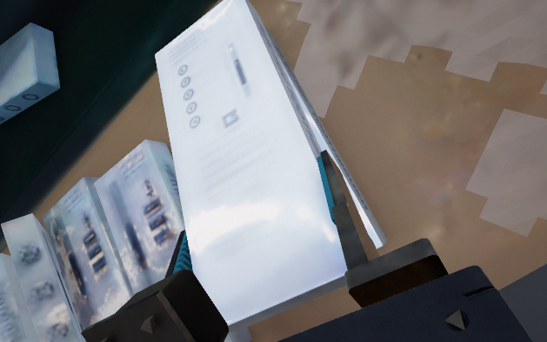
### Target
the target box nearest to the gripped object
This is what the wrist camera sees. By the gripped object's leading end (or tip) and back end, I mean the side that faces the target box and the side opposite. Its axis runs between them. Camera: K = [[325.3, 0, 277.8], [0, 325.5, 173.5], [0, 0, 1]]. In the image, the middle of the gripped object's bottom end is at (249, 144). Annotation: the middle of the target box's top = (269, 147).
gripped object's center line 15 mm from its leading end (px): (237, 135)
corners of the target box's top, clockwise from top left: (184, 75), (255, 14), (384, 246), (283, 292)
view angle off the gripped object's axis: 41 deg
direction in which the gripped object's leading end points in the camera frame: [0.46, 0.32, 0.83]
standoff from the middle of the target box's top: 47 mm
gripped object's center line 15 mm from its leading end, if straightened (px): (238, 141)
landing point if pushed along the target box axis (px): (277, 152)

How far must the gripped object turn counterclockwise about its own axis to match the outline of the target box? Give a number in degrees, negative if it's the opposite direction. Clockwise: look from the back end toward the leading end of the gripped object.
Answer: 1

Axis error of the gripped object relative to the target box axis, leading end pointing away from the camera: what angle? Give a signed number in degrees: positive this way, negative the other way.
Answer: -9

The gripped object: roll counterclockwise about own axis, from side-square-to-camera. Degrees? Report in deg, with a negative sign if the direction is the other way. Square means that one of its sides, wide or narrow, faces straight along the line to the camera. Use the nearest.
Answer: -28

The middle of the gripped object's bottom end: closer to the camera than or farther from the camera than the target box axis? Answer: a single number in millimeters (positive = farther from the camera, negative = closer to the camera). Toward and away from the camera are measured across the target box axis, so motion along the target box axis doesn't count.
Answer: -9

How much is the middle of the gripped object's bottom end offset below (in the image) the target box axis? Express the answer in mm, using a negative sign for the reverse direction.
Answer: 2

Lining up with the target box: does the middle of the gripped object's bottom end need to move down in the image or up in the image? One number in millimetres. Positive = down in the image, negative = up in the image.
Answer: -2

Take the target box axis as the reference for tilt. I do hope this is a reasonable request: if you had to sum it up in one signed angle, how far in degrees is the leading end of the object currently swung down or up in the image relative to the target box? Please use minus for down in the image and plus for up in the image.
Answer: -14°

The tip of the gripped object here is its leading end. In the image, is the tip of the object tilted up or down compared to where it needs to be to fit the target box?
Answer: down
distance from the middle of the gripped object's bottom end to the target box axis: 9 mm
